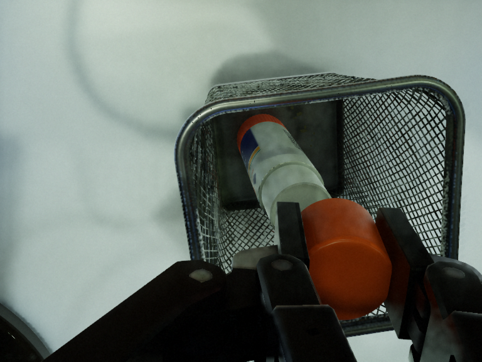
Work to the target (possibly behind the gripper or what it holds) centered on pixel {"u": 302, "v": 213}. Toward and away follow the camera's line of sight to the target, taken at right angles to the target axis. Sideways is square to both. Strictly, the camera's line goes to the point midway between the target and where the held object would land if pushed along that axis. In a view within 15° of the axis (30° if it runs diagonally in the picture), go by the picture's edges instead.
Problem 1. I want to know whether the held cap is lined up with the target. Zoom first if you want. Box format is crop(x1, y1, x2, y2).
crop(230, 130, 420, 320)
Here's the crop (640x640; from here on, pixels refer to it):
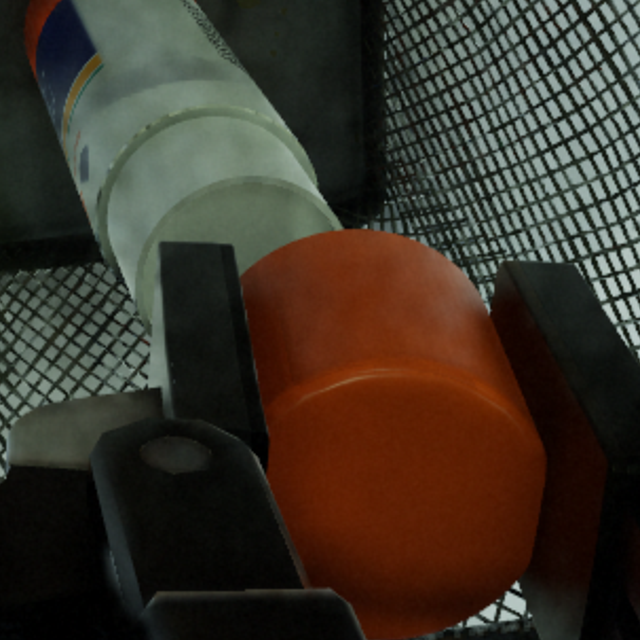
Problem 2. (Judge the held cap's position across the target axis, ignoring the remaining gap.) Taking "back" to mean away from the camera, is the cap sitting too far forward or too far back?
too far forward
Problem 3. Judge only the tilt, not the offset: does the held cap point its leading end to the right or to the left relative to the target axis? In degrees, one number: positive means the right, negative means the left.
8
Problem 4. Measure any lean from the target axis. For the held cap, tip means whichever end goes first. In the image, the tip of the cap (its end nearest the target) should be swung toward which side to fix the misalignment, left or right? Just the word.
left
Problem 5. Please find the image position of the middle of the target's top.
(244, 279)
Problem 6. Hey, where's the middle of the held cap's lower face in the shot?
(347, 360)
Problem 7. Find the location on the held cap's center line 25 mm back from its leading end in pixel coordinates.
(387, 509)
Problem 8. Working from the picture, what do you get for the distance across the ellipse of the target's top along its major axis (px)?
223 px
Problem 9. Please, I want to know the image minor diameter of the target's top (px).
196 px
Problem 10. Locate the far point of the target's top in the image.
(292, 364)
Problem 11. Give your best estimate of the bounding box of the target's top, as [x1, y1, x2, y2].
[135, 175, 351, 379]
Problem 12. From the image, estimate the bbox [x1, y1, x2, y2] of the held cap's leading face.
[202, 228, 494, 484]
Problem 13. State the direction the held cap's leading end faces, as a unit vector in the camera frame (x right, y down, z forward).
[0.03, -0.39, 0.92]
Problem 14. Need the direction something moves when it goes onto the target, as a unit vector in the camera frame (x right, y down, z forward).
[-0.11, -0.35, 0.93]
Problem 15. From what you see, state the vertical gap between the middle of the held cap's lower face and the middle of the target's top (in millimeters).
26.3 mm
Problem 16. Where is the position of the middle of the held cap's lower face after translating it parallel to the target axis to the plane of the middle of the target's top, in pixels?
(280, 250)
